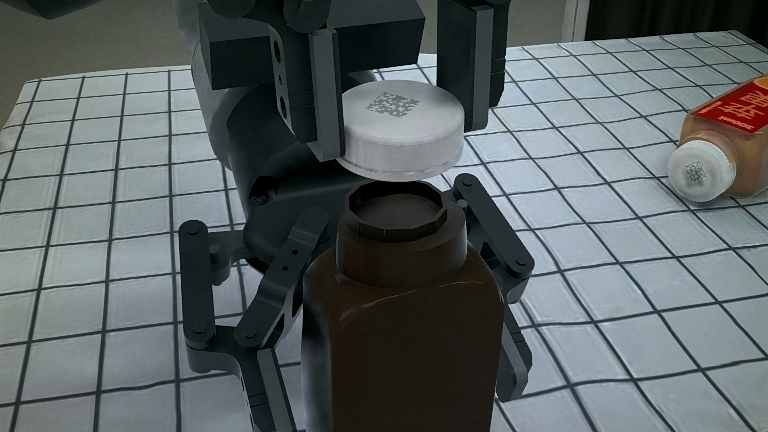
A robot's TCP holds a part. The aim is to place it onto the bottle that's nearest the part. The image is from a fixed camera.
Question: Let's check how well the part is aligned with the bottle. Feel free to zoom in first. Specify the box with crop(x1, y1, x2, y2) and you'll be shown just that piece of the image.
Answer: crop(250, 80, 530, 360)
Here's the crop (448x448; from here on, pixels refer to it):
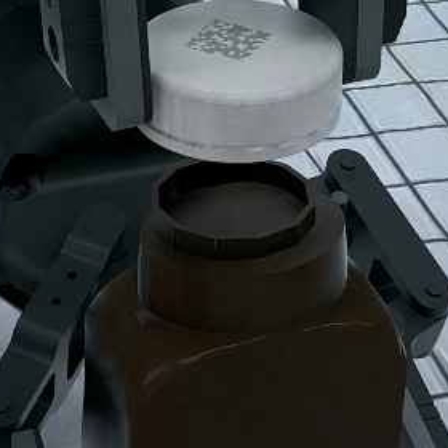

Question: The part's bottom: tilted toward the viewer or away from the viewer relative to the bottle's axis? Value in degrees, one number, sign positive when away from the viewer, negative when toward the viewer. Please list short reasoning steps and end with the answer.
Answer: Bottom at (235, 106)
10 mm back along its center line: (236, 58)
If it were straight, that would be at (236, 56)
The difference has a component of 1.5 px toward the viewer
At about 2.36 px/mm, that's 1.5 / 2.36 = 0.6 mm
Its rear end leans asin(0.6 / 10) = 3° that way, so its bottom points away from the viewer
Answer: +3

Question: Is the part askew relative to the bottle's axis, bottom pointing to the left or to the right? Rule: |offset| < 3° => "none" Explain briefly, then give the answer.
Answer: Bottom at (235, 106)
10 mm back along its center line: (236, 58)
If it were straight, that would be at (236, 56)
The difference has a component of 0.7 px to the right
At about 5.56 px/mm, that's 0.7 / 5.56 = 0.1 mm
Its rear end leans asin(0.1 / 10) = 1° that way, so its bottom points to the left
Answer: none

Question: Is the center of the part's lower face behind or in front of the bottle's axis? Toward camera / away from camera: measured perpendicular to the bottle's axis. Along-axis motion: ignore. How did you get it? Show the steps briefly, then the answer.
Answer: Bottom at (235, 106), bottle at (232, 194)
Gap along the axis ≈ 23.3 mm
Pushed straight on, it lands at (235, 213)
Its miss has a component of 19.6 px toward the viewer
Scale that way ≈ 2.65 px/mm
Offset = 19.6 / 2.65 = 7.4 mm
Answer: In front

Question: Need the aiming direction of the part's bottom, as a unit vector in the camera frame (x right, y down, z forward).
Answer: [-0.01, 0.81, 0.58]

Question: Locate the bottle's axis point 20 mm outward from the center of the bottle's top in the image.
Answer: (233, 103)

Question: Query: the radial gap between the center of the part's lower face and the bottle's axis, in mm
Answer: 7.4
